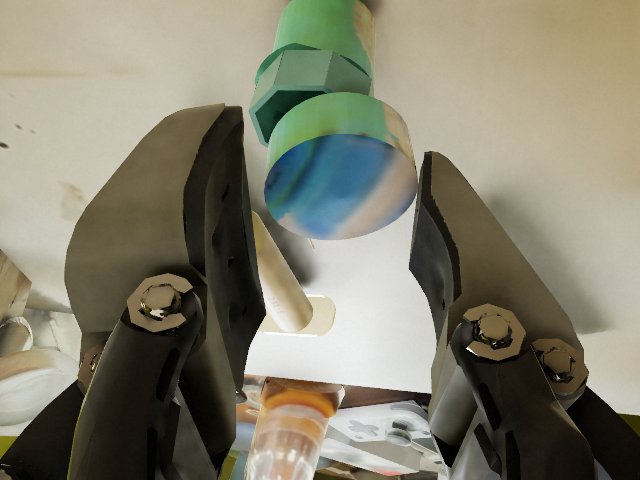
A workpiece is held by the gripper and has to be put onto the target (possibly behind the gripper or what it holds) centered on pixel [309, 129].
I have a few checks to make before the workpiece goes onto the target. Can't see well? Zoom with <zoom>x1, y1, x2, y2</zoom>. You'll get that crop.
<zoom>160, 40, 520, 400</zoom>
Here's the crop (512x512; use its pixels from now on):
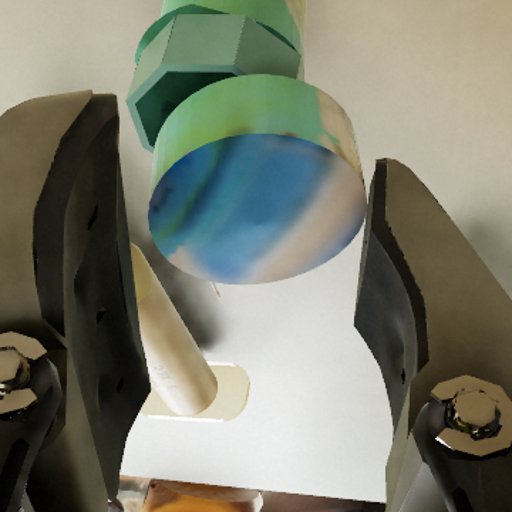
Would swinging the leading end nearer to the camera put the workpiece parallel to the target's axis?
Yes
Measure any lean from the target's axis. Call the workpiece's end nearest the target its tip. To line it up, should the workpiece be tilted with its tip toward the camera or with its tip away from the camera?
Tilt it 11° with its tip toward the camera.
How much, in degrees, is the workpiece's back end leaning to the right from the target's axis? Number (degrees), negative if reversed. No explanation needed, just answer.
6
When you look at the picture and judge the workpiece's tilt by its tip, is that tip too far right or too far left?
The tip is too far left.
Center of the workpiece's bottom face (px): x=253, y=158
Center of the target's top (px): x=212, y=127
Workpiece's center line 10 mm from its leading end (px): x=252, y=204
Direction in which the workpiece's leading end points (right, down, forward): [0.04, -0.76, 0.64]
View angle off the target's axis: 50°
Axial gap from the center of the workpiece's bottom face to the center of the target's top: 5 mm
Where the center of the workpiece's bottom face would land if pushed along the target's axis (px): x=258, y=135
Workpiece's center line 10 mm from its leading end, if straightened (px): x=242, y=211
